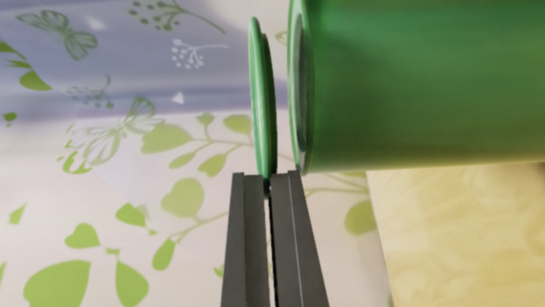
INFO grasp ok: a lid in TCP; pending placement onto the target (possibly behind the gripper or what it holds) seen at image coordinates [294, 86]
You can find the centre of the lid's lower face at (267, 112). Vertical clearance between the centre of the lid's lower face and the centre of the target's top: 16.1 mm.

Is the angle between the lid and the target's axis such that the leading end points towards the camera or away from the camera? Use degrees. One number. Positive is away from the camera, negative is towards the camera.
5
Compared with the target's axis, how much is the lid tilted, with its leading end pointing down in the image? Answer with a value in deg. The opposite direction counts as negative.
0
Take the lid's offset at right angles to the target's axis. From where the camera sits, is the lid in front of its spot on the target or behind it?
in front
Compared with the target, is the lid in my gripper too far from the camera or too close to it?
It's too close to the camera.
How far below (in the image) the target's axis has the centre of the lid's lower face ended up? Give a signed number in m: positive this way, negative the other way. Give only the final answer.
0.013
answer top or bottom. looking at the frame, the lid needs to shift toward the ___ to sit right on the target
top
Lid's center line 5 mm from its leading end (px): (257, 113)
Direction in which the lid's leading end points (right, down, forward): [0.99, -0.08, 0.08]
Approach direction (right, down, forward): [1.00, -0.05, -0.01]
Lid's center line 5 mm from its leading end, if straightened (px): (257, 112)
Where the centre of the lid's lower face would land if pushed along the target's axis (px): (299, 110)
